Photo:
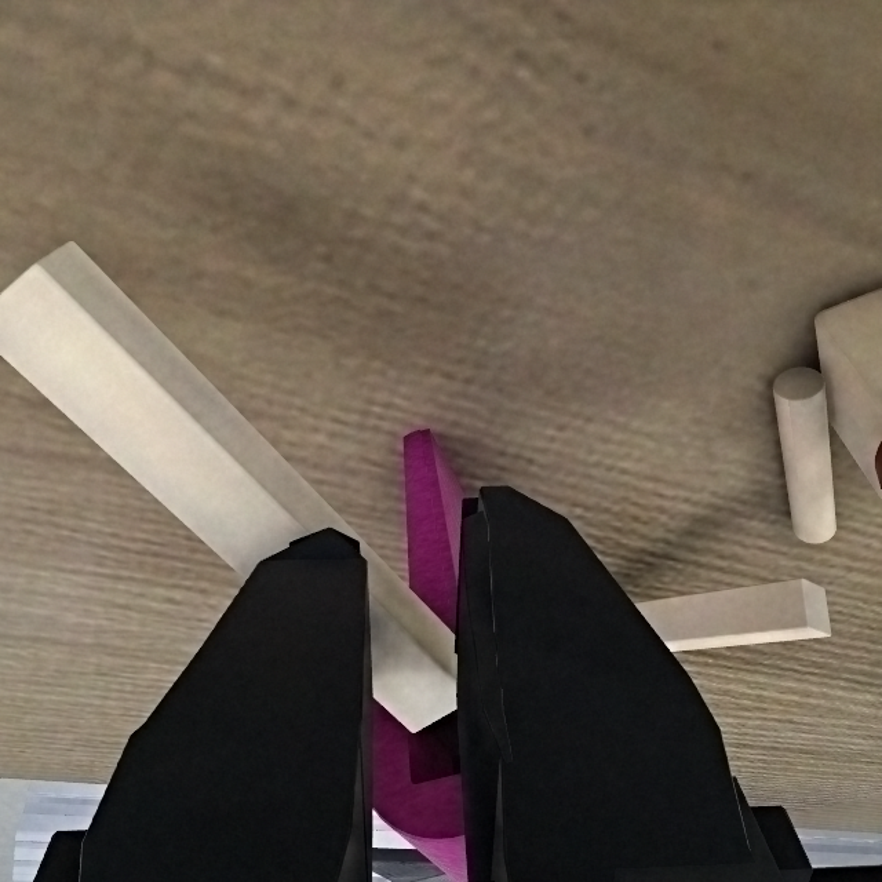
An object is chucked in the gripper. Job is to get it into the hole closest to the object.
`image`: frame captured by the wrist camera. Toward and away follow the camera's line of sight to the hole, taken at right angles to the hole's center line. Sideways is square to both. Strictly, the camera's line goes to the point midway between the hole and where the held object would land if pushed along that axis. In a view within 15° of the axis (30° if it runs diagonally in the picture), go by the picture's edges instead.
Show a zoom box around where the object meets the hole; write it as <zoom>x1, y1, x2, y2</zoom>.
<zoom>300, 570, 580, 850</zoom>
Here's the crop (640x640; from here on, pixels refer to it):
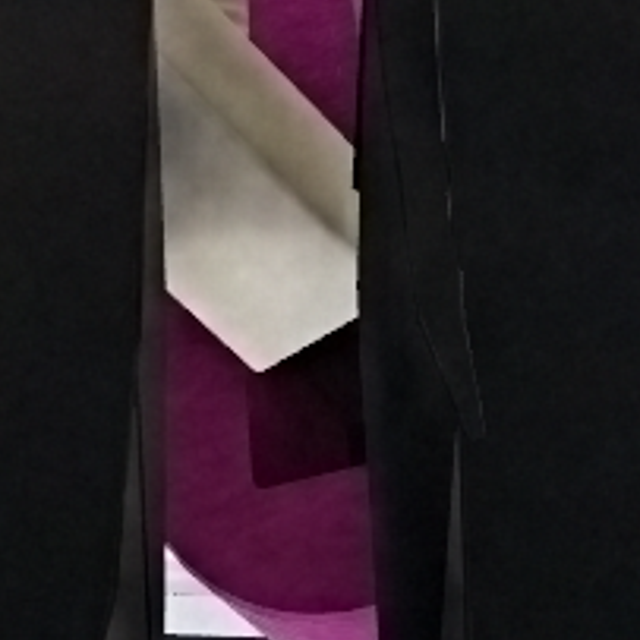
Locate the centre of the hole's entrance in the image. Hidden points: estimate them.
(337, 370)
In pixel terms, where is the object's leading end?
(322, 273)
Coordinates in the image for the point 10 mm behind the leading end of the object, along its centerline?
(216, 168)
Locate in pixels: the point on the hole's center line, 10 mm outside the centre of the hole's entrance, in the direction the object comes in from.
(278, 299)
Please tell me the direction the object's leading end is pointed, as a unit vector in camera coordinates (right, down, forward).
[0.59, 0.70, 0.39]
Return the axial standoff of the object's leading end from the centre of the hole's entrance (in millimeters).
8.4
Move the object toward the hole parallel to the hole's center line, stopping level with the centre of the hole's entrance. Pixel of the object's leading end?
(369, 333)
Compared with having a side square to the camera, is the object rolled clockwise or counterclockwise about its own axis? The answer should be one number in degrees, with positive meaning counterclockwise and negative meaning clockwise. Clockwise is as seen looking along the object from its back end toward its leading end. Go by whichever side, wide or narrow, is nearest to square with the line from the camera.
-29
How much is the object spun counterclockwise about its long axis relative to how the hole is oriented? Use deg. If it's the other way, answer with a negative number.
6
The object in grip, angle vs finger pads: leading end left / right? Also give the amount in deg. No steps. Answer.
37 deg right
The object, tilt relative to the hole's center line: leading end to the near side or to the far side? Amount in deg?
22 deg to the near side
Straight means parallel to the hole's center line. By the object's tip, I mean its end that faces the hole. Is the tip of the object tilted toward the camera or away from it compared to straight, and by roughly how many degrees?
Toward the camera, 22°
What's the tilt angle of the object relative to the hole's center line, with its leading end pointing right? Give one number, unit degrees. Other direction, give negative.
6
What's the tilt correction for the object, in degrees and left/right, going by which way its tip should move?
6° left
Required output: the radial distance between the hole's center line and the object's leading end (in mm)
2.9
